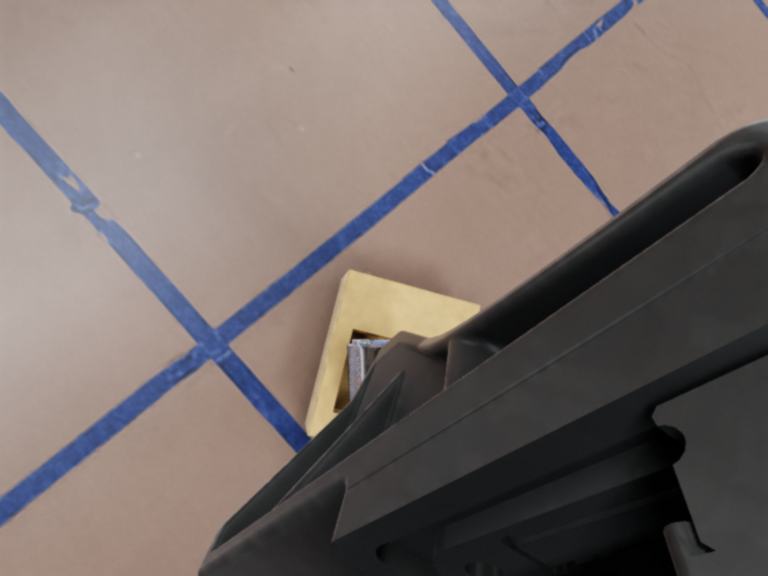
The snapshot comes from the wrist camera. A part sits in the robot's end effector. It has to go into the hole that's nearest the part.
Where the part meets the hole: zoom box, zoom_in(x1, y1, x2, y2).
zoom_in(230, 280, 440, 490)
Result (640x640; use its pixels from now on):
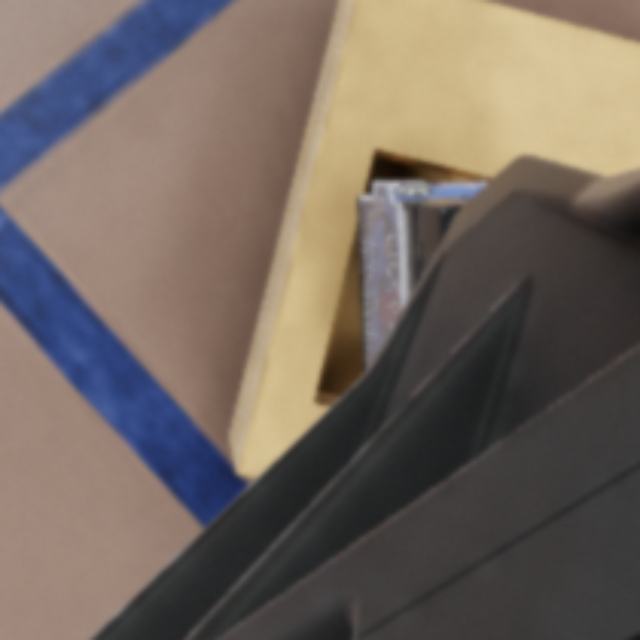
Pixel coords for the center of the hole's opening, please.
(443, 296)
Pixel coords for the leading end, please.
(451, 295)
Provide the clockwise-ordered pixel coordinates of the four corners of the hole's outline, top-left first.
(374, 148), (564, 195), (511, 444), (313, 403)
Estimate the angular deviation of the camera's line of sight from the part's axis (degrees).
19.8°
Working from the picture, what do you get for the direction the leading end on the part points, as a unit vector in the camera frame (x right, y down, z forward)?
[-0.34, 0.10, 0.94]
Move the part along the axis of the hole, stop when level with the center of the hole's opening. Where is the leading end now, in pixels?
(443, 292)
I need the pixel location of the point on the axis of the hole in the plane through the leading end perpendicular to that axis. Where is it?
(450, 298)
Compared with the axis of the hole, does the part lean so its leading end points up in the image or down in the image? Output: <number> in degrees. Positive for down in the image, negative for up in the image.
-1.8
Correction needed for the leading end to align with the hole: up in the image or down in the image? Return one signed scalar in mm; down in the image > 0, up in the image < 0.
0
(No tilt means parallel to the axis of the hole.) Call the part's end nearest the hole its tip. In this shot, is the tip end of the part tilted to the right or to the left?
It's tilted to the left.
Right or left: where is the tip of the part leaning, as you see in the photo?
left
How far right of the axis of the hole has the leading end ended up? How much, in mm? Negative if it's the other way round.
0
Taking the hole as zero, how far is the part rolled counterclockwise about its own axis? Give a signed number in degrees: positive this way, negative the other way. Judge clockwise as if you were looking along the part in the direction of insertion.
16.3
